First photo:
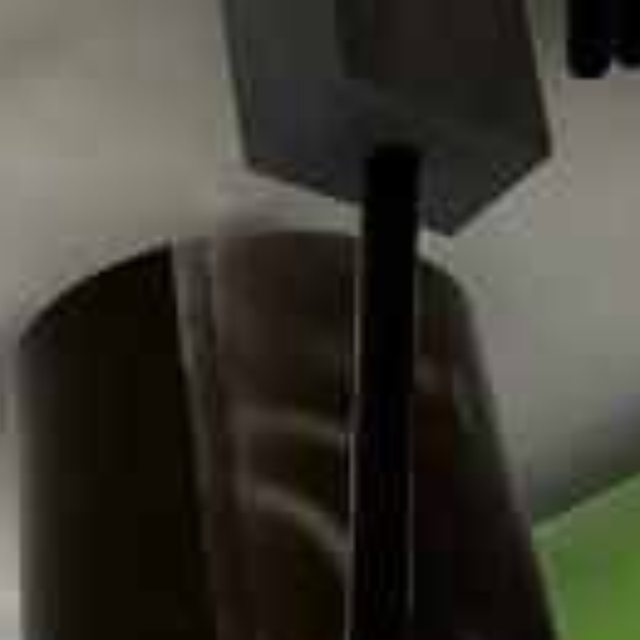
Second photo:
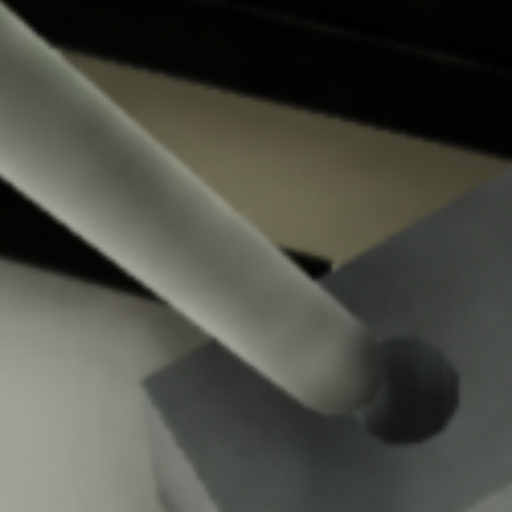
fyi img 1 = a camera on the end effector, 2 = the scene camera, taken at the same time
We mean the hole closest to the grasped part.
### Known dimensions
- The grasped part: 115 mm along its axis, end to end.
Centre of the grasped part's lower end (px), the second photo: (336,367)

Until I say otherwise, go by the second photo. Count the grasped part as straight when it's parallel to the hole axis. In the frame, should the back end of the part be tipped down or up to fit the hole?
up

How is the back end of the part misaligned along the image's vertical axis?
Tilted down

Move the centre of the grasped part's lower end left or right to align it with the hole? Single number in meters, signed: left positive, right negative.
-0.0029

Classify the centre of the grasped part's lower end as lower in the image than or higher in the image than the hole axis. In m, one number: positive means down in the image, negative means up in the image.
-0.0005

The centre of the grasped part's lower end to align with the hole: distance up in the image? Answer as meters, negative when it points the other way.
-0.0005
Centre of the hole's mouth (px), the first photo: (392,162)
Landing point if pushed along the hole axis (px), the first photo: (385,140)
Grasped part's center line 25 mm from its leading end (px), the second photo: (255,300)

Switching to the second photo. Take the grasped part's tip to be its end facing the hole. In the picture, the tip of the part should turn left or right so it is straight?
left
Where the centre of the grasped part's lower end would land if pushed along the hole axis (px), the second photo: (337,380)
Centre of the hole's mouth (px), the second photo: (403,391)
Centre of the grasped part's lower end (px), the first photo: (390,167)

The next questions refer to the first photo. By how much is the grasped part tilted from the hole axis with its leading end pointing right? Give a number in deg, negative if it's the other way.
9.3

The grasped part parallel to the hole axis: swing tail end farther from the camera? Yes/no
Yes

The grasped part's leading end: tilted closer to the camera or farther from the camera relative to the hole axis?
Farther
